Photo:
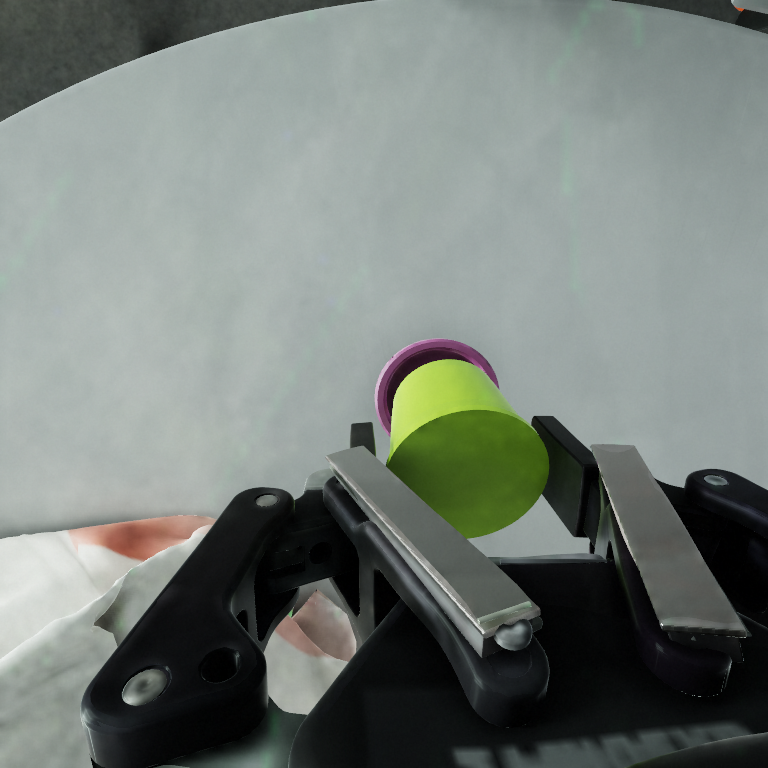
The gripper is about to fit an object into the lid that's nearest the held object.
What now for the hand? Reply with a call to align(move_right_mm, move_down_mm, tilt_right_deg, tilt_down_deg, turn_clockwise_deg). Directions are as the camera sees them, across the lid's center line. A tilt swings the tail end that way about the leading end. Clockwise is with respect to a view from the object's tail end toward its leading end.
align(1.2, 1.6, -1, -17, 0)
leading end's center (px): (443, 402)
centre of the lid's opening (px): (438, 398)
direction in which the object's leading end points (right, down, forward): [-0.08, -0.43, 0.90]
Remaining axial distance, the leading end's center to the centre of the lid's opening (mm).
Hard to tell when looking along the axis: roughly 12 to 33 mm. A look from the side would settle it.
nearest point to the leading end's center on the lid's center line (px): (447, 406)
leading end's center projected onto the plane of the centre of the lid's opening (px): (435, 394)
